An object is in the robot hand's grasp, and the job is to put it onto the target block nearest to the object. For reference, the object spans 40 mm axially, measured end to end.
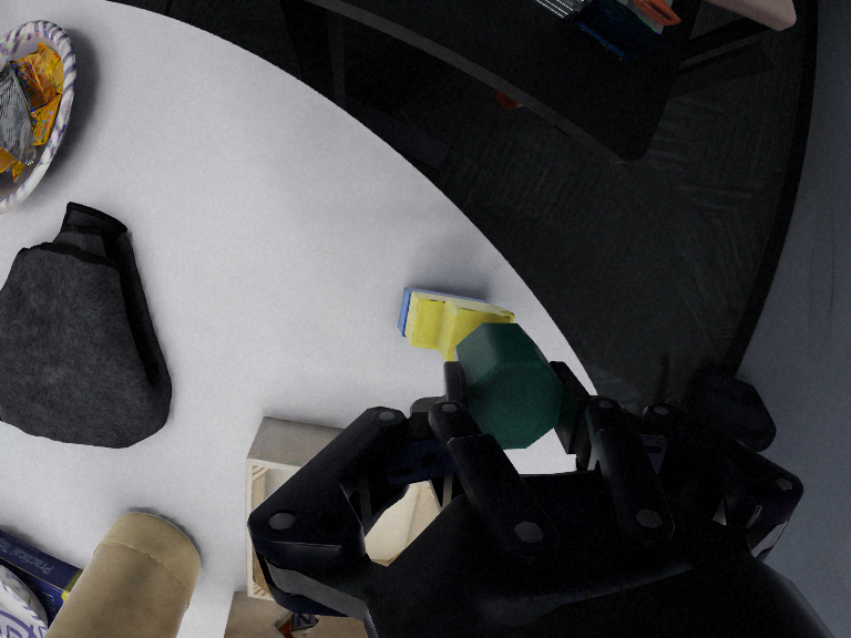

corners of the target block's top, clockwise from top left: (457, 306), (512, 317), (499, 371), (445, 363)
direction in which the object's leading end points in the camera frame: [-0.02, -0.33, 0.94]
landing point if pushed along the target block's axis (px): (474, 343)
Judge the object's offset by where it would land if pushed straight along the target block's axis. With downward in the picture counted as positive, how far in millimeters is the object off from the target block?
+1.5 mm
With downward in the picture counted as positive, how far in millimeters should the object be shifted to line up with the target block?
-1.5 mm
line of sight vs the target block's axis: 23°
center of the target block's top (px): (479, 340)
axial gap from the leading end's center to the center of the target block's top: 32.5 mm
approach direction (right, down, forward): [-0.17, -0.20, 0.96]
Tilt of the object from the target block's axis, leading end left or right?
right
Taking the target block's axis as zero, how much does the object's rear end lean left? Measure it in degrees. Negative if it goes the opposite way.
9
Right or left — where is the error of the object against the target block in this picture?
Left
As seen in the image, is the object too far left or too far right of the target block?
Too far left
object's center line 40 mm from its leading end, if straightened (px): (531, 394)
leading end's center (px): (495, 361)
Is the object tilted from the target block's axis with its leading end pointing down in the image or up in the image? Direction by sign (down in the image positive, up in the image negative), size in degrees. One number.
-8
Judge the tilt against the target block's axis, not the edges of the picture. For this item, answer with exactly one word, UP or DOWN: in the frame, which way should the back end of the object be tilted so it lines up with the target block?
UP
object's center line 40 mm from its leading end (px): (513, 408)
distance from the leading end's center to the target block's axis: 2.9 mm
